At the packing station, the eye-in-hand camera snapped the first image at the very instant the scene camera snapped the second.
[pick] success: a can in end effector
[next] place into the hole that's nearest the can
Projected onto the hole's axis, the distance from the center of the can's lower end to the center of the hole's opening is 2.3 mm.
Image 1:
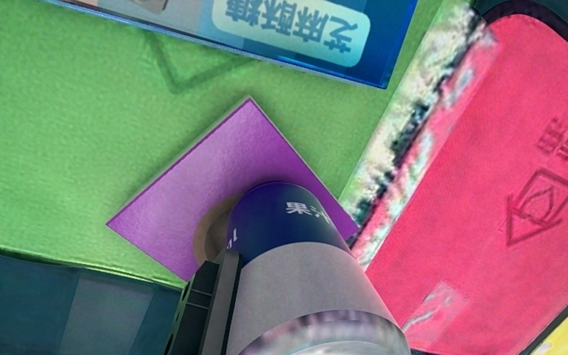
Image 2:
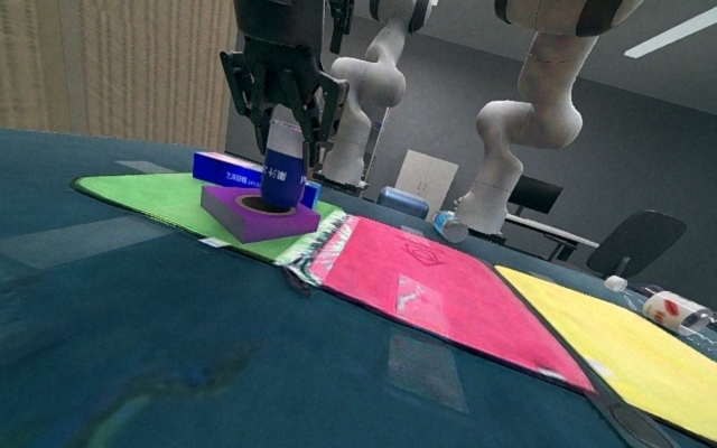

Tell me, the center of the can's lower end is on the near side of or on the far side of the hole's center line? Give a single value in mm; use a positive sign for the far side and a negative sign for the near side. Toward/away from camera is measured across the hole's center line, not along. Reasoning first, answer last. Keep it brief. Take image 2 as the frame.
Image 2: leading end at [280, 201], hole at [267, 204]
Image 1: leading end at [274, 218], hole at [252, 244]
Let g be the gap along the axis, d the offset away from image 2's camera, and s the offset to the right in image 2
s ≈ 14.9 mm
In image 2 it looks 7.7 mm out along the axis: 0.95 g + 0.31 d - 0.01 s = 7.7
In image 1 it looks -13.7 mm out along the axis: 0.58 g - 0.81 d - 0.01 s = -13.7
Solving: g = 2.3 mm, d = 18.4 mm
=> 18.4
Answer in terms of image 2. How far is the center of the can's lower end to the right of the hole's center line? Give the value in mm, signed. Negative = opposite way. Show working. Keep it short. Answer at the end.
Leading end at [280, 201], hole at [267, 204]
Gap along the axis ≈ 2.3 mm
Pushed straight in, it lands at [279, 202]
Its miss has a component of 11.9 px right
Scale that way ≈ 0.8 px/mm
Offset = 11.9 / 0.8 = 14.9 mm
=> 14.9
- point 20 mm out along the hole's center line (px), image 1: [254, 265]
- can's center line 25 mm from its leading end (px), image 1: [281, 242]
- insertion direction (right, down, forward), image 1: [-0.16, -0.37, 0.91]
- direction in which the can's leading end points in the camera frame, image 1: [-0.17, -0.36, 0.92]
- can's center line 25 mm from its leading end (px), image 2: [283, 183]
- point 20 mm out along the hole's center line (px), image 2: [269, 189]
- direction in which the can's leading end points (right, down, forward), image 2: [-0.29, 0.91, 0.29]
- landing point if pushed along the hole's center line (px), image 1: [274, 216]
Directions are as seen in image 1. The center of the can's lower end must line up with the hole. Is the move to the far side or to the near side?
far side
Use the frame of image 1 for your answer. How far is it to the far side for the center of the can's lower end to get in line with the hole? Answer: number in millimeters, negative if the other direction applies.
17.4
